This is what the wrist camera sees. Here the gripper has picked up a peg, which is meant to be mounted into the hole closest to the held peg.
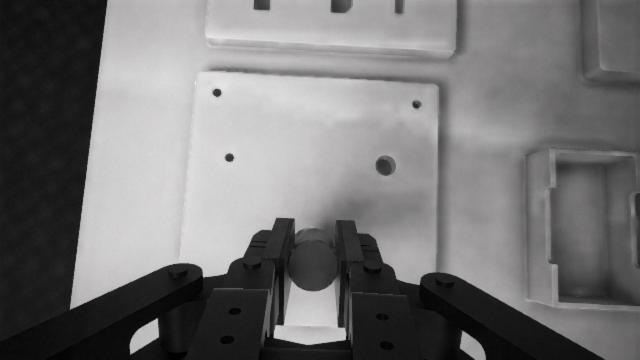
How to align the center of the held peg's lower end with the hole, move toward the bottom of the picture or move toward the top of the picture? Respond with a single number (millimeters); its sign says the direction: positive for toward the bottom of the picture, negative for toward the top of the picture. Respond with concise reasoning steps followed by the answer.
Leading end at (314,247), hole at (309,247)
Gap along the axis ≈ 2.9 mm
Pushed straight in, it lands at (314,246)
Its miss has a component of 0.4 px toward the top of the picture
Scale that way ≈ 2.34 px/mm
Offset = 0.4 / 2.34 = 0.2 mm
Answer: 0.2

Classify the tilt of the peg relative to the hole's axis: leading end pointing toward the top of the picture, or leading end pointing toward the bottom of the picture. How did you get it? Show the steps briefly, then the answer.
Leading end at (314,247)
30 mm back along its center line: (313,256)
If it were straight, that would be at (315,249)
The difference has a component of 7.2 px toward the bottom of the picture
At about 2.86 px/mm, that's 7.2 / 2.86 = 2.5 mm
Its back end leans asin(2.5 / 30) = 5° that way, so its leading end points toward the top of the picture
Answer: Up
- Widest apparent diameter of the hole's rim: 40 px
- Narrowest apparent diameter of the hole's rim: 40 px
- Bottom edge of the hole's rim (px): (309,267)
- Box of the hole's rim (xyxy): [289, 227, 329, 267]
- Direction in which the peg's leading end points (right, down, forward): [0.00, 0.04, 1.00]
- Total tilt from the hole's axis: 5 degrees
